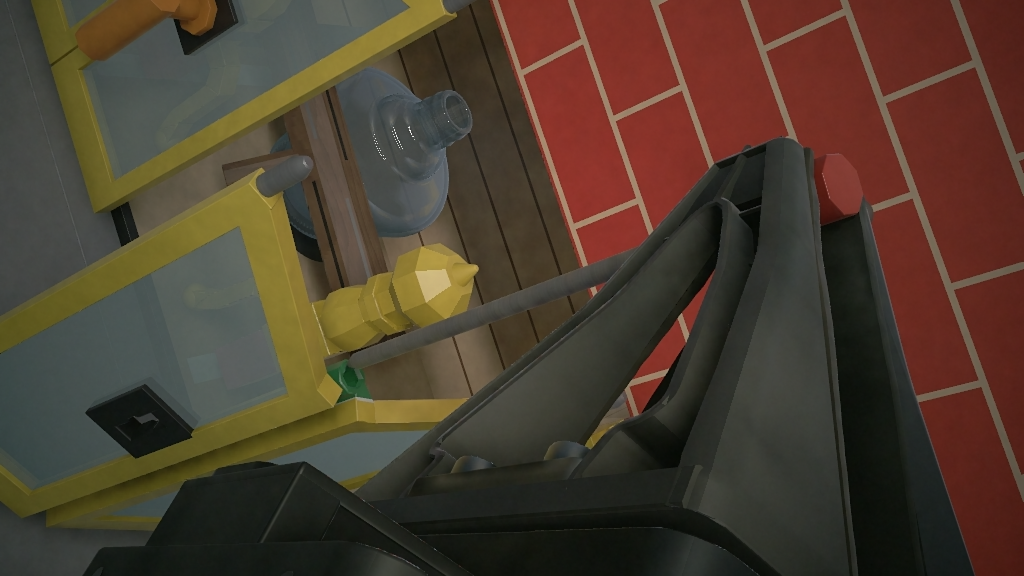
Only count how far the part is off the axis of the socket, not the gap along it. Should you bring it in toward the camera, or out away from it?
Out away from it

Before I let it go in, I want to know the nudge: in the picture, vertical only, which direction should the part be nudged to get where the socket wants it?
Down

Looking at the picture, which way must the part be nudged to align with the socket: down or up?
Down

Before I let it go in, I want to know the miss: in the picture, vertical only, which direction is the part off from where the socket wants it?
Up

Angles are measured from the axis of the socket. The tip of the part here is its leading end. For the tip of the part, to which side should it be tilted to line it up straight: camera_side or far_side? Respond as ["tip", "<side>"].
["tip", "camera_side"]

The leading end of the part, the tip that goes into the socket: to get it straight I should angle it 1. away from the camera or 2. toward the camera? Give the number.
2

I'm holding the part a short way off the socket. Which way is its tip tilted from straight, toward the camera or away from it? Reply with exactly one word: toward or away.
away
